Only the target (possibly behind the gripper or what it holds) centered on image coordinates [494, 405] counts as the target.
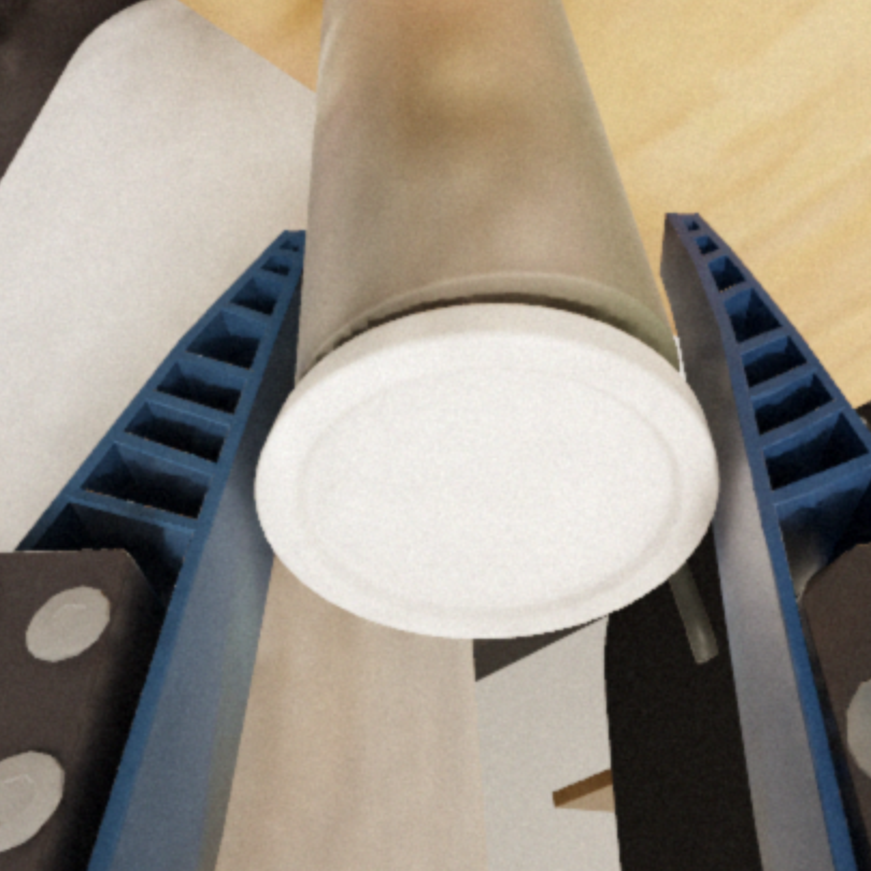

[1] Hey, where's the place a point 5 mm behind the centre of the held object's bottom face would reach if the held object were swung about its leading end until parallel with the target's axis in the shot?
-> (498, 517)
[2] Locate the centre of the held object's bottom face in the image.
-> (492, 467)
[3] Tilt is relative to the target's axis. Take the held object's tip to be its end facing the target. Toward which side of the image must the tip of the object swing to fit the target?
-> Left
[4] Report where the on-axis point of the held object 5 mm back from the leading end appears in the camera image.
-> (491, 512)
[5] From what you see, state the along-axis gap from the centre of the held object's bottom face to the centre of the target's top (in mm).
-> 5.6 mm
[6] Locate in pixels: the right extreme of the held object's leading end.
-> (710, 453)
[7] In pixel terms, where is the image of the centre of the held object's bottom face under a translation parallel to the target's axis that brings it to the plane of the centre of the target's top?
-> (486, 417)
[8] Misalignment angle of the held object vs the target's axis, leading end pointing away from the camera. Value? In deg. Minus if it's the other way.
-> +10
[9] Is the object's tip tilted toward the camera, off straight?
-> No.
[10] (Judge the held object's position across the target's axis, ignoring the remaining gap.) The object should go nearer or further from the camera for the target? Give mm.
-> Nearer, 2.0 mm.
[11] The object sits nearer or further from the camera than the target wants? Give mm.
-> Further, 2.0 mm.
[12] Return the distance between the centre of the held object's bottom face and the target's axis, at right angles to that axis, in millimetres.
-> 2.3 mm
